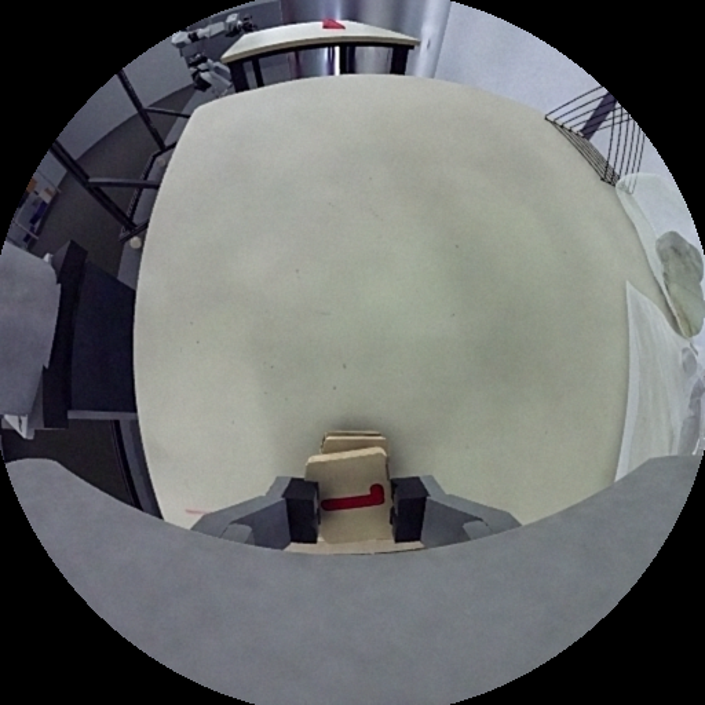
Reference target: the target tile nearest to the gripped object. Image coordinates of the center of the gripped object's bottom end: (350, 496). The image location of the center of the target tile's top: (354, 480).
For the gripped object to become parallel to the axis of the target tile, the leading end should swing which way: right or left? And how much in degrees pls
Left, 1°
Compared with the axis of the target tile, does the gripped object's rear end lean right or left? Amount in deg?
Left, 1°
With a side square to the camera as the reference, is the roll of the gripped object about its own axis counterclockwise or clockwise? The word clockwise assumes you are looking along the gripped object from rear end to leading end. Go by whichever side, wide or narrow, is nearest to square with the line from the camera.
Counterclockwise
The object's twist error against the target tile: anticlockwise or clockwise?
The twist error is anticlockwise.
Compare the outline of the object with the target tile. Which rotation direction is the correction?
Clockwise
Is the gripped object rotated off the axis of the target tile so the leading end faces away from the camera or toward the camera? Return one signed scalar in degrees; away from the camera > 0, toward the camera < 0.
-10
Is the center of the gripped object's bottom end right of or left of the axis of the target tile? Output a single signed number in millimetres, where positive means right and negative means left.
-1.7
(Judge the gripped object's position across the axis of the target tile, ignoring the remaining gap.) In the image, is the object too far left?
Yes
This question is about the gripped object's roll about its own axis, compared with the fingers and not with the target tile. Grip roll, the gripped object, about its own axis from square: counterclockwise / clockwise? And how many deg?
Counterclockwise, 9°
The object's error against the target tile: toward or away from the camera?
Away
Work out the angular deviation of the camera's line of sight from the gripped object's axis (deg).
31°
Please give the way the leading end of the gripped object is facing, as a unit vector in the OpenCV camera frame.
[-0.01, 0.03, 1.00]
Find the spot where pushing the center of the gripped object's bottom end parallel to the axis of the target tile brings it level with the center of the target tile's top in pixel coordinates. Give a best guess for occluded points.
(350, 484)
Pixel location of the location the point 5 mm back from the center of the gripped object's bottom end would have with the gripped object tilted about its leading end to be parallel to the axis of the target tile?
(350, 501)
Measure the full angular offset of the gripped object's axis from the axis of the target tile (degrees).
10°
